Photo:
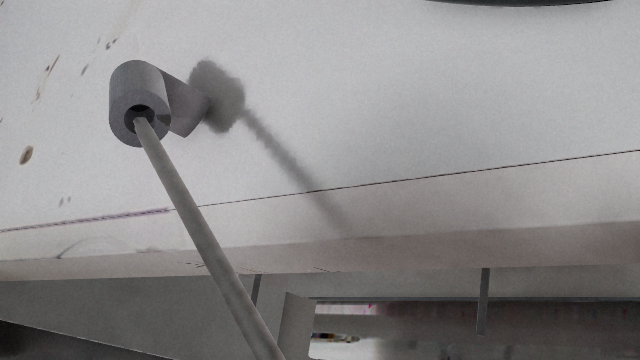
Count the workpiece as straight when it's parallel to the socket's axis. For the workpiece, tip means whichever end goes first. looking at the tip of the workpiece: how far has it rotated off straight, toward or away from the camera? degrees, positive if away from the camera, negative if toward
-8°

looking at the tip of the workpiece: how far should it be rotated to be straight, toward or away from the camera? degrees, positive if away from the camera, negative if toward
+8°

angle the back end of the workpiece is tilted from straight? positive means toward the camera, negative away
-8°

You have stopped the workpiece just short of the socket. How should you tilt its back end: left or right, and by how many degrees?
Left, 11°

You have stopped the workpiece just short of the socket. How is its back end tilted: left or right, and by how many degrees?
Right, 11°

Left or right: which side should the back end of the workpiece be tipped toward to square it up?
Left

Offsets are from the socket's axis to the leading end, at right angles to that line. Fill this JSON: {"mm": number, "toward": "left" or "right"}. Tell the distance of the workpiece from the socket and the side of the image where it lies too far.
{"mm": 1.0, "toward": "left"}

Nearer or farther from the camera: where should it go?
farther

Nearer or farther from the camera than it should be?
nearer
